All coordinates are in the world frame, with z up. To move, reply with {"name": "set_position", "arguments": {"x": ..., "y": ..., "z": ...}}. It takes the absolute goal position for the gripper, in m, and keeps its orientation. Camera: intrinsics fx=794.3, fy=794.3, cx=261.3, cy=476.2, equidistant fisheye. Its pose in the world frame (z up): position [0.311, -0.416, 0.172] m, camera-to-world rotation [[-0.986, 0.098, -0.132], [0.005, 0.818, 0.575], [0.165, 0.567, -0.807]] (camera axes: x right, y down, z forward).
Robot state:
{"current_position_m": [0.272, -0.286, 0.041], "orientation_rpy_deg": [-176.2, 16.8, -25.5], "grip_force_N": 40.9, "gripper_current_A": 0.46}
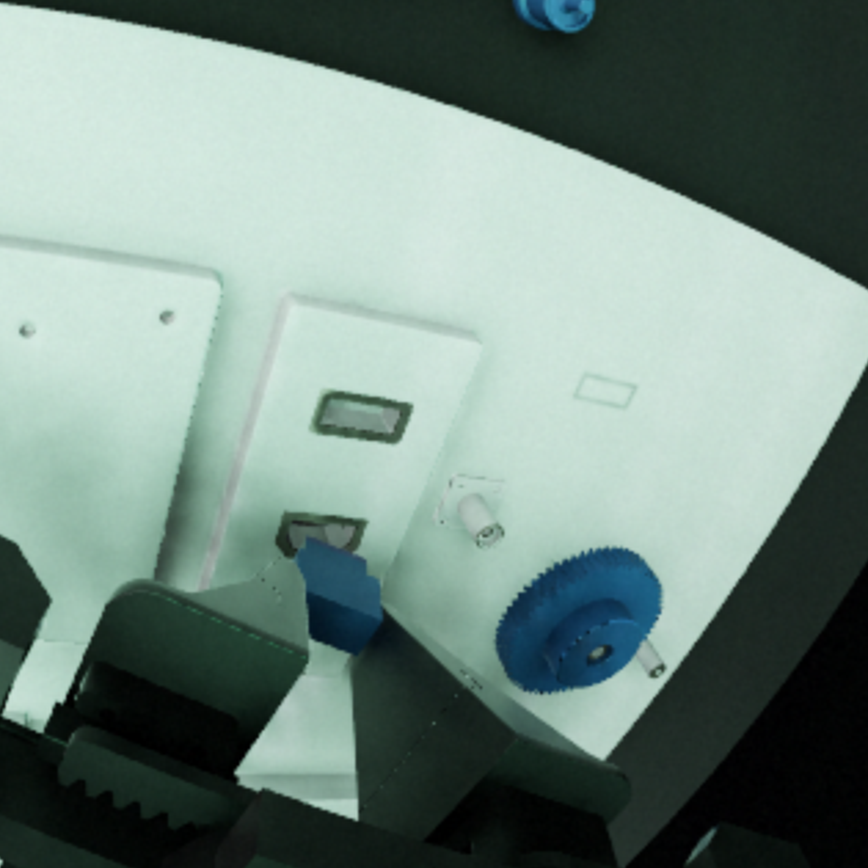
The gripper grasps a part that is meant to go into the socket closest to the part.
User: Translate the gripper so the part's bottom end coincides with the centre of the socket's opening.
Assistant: {"name": "set_position", "arguments": {"x": 0.272, "y": -0.283, "z": 0.029}}
